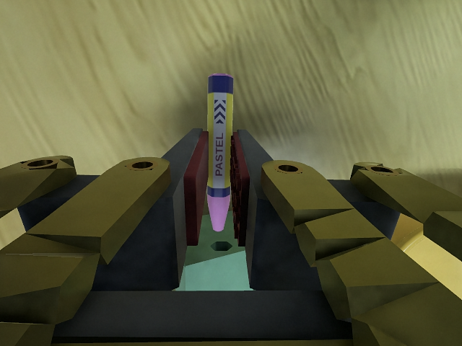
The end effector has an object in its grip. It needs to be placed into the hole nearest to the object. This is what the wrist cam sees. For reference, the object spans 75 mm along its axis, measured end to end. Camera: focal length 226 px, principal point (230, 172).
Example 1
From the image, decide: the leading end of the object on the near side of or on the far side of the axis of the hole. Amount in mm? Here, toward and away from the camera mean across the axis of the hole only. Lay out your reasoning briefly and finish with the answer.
Leading end at (218, 229), hole at (221, 246)
Gap along the axis ≈ 12.4 mm
Pushed straight in, it lands at (218, 252)
Its miss has a component of 6.3 px to the near side
Scale that way ≈ 0.9 px/mm
Offset = 6.3 / 0.9 = 7.0 mm
Answer: 7.0 mm to the near side

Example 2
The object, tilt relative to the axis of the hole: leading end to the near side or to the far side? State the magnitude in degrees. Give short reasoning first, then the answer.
If it were straight, the object would be seen about 67° from end-on
It's seen about 64° from end-on
Its rear end leans 67 - 64 = 3° to the near side, so its leading end points to the far side
Answer: 3° to the far side
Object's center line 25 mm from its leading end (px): (219, 183)
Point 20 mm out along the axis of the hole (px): (221, 211)
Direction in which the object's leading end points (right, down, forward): [-0.03, 0.98, 0.21]
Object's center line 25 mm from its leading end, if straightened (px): (218, 182)
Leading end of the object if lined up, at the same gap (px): (221, 224)
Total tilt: 3°
